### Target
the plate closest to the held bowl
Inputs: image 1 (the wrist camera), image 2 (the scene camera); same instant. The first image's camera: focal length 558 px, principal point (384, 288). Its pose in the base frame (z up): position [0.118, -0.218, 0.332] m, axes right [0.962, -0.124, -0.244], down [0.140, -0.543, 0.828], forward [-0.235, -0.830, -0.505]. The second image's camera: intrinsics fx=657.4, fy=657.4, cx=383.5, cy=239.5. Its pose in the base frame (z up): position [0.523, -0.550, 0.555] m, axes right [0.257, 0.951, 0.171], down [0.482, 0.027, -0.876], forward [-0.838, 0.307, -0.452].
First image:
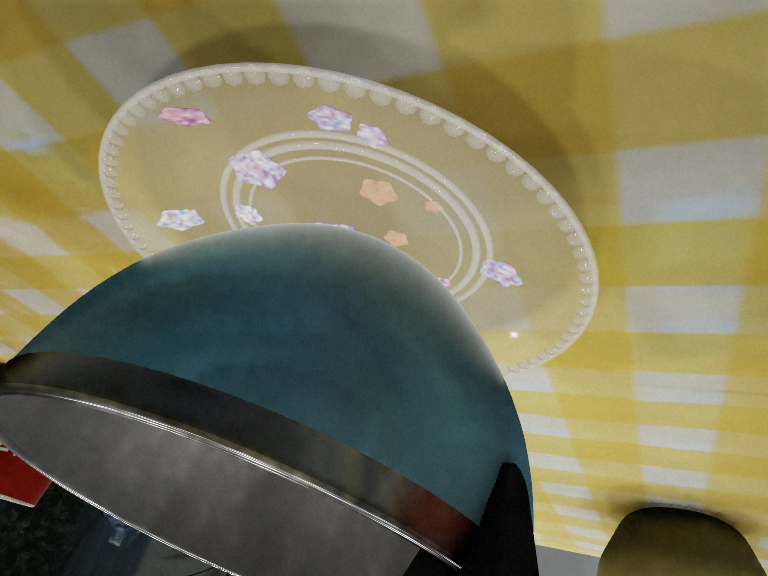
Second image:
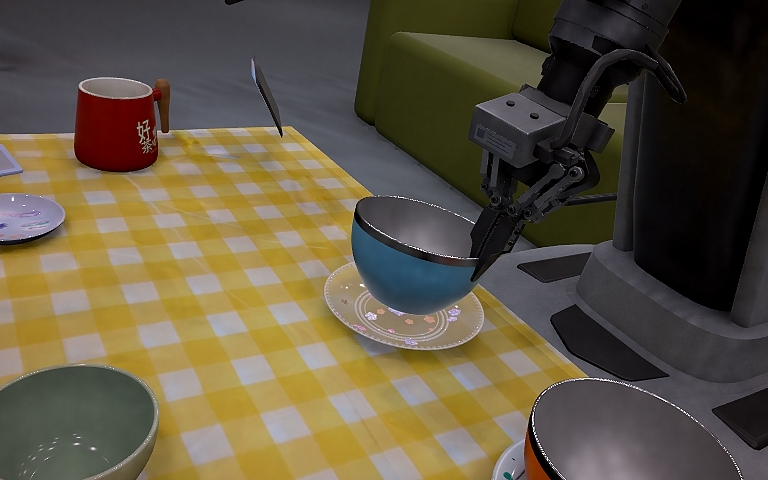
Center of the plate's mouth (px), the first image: (340, 277)
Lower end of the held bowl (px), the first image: (352, 308)
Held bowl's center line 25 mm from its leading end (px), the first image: (320, 379)
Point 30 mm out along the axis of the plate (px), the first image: (309, 368)
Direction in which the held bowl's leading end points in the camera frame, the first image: [0.32, -0.74, 0.59]
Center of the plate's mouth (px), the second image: (404, 298)
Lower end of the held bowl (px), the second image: (403, 295)
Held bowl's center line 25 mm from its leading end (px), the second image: (411, 270)
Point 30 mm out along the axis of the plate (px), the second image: (411, 270)
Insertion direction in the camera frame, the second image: [-0.17, 0.88, 0.45]
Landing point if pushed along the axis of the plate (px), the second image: (402, 302)
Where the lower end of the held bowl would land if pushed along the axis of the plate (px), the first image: (359, 287)
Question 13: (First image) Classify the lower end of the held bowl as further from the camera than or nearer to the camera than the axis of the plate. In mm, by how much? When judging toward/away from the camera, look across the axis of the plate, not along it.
1.9 mm further
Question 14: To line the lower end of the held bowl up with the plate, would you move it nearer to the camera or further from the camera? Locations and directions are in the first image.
Nearer
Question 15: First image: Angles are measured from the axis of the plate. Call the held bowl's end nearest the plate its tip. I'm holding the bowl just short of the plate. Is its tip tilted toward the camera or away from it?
Away from the camera.
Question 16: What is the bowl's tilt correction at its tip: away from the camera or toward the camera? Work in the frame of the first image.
The tip needs 6° toward the camera.
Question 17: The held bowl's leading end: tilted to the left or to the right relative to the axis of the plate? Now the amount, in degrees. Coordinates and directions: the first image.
6° right
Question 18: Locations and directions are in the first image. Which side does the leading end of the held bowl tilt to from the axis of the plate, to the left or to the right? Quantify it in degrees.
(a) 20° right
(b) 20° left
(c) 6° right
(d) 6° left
c
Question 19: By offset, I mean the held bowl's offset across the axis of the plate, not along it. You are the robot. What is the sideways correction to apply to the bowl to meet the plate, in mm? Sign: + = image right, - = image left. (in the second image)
+1.5 mm
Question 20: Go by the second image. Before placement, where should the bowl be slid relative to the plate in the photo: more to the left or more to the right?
It should be slid more to the right.
